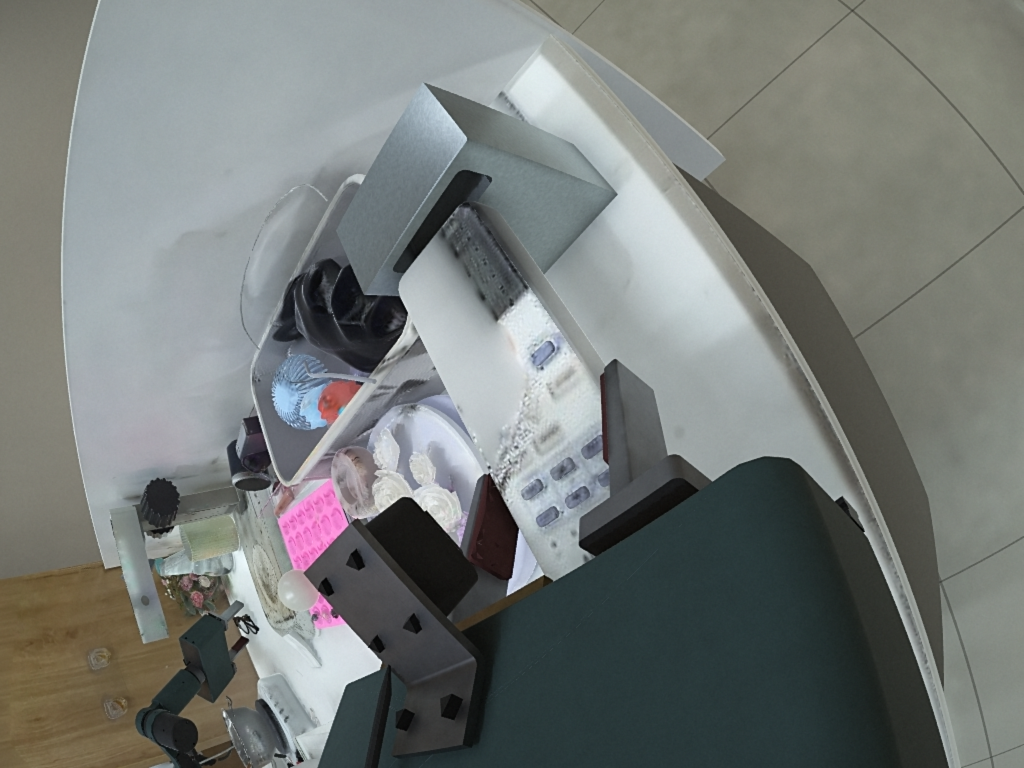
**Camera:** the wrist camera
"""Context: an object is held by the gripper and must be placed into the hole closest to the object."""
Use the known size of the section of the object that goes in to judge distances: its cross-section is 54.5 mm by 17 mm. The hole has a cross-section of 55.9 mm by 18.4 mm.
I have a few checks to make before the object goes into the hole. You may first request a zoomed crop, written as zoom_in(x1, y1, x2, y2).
zoom_in(280, 60, 740, 520)
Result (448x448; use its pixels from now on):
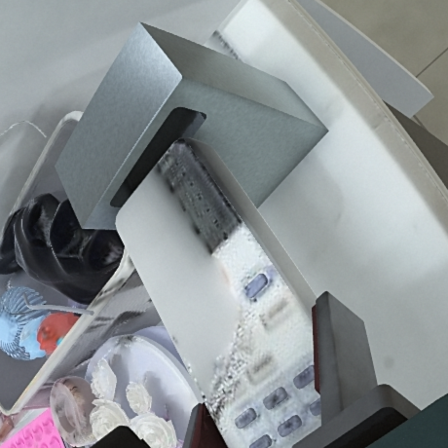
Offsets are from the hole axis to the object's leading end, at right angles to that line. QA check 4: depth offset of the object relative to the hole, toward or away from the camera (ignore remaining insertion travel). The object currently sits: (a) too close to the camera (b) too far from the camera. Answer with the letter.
b
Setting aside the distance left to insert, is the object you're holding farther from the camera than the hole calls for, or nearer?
Farther
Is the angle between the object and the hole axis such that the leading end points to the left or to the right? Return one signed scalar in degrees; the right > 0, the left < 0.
0
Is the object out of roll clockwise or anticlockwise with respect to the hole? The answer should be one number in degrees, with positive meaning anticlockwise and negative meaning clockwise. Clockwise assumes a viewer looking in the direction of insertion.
-5
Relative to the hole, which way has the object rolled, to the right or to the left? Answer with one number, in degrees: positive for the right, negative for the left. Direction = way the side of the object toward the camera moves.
5
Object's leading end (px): (156, 179)
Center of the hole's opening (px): (156, 161)
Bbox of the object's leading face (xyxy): [112, 133, 203, 218]
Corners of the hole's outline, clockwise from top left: (175, 105), (209, 114), (140, 208), (107, 206)
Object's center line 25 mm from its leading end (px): (182, 221)
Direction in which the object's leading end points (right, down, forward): [-0.47, -0.81, 0.33]
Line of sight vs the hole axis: 52 degrees
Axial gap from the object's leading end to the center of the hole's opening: 1.6 mm
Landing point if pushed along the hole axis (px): (155, 176)
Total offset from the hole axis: 9.6 mm
